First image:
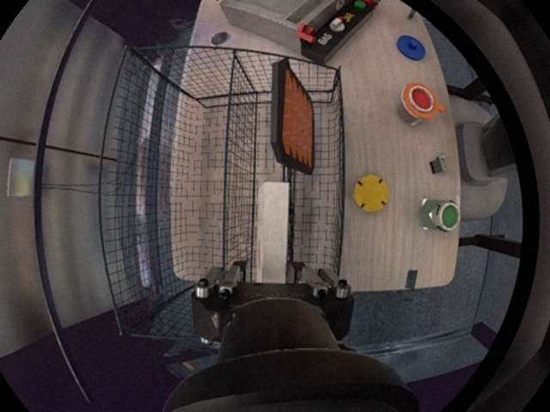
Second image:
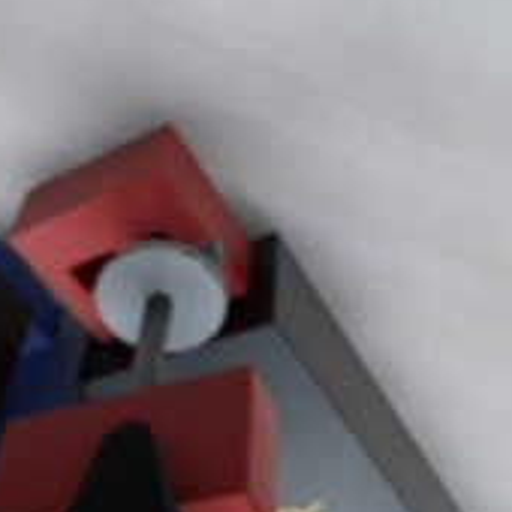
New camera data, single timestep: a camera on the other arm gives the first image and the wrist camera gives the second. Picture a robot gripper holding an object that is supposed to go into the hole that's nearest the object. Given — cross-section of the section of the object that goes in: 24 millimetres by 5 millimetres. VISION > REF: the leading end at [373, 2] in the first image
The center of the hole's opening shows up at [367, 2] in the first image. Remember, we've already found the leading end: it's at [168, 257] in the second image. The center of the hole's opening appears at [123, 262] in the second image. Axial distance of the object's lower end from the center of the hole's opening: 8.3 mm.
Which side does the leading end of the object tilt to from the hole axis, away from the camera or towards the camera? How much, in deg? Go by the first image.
Towards, 3°

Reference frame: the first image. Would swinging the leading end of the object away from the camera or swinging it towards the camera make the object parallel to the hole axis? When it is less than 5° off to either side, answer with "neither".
neither

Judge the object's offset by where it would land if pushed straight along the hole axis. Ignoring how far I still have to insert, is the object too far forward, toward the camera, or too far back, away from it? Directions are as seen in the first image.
It's too far forward.

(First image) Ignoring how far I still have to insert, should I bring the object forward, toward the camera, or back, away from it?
I should bring it back.

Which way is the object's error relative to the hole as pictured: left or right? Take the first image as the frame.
Right

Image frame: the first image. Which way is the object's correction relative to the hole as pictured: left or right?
Left

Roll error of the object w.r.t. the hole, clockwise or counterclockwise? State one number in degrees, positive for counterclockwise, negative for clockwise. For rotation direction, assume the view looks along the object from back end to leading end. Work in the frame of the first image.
-7

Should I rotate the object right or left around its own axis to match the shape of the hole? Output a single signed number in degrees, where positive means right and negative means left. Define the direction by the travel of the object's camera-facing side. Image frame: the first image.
7
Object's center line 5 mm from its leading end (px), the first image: [374, 1]
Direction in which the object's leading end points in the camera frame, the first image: [0.06, 0.01, 1.00]
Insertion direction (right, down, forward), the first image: [0.15, -0.02, 0.99]
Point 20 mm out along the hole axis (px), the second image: [107, 326]
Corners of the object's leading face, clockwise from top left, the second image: [114, 264], [216, 234], [225, 251], [123, 280]
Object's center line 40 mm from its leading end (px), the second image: [140, 397]
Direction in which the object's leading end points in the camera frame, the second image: [0.14, -0.56, 0.82]
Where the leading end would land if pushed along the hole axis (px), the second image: [173, 232]
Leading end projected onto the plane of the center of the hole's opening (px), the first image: [373, 4]

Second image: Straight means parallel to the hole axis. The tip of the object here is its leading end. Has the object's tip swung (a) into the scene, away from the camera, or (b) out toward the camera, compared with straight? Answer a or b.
a

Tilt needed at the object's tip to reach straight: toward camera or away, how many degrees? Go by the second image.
Toward, 6°
